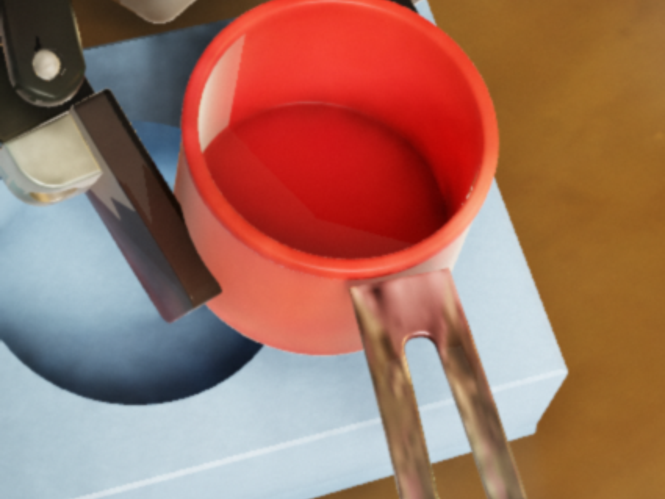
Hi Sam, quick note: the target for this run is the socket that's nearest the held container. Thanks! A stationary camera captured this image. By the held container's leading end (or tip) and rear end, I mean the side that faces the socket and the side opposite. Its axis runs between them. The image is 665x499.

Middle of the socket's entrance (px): (134, 258)
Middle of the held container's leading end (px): (315, 223)
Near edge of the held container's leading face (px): (290, 354)
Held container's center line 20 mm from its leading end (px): (330, 172)
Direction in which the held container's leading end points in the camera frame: [-0.19, 0.40, 0.90]
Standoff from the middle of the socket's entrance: 13.6 mm
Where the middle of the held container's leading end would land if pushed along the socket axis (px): (306, 256)
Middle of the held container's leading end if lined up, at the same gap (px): (139, 225)
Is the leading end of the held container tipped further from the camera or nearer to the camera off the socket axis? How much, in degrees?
1° further
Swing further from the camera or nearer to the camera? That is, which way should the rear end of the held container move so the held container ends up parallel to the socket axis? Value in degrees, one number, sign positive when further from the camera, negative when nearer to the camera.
1
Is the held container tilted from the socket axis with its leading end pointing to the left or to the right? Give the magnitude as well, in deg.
0°
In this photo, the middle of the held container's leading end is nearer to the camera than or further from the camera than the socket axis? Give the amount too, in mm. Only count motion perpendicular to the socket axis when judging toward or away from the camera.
7.2 mm further
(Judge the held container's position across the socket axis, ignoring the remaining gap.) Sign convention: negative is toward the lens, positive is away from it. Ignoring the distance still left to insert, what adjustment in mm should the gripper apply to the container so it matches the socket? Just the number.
-7.2
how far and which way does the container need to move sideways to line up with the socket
29.1 mm left
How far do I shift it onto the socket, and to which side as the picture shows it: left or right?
29.1 mm to the left
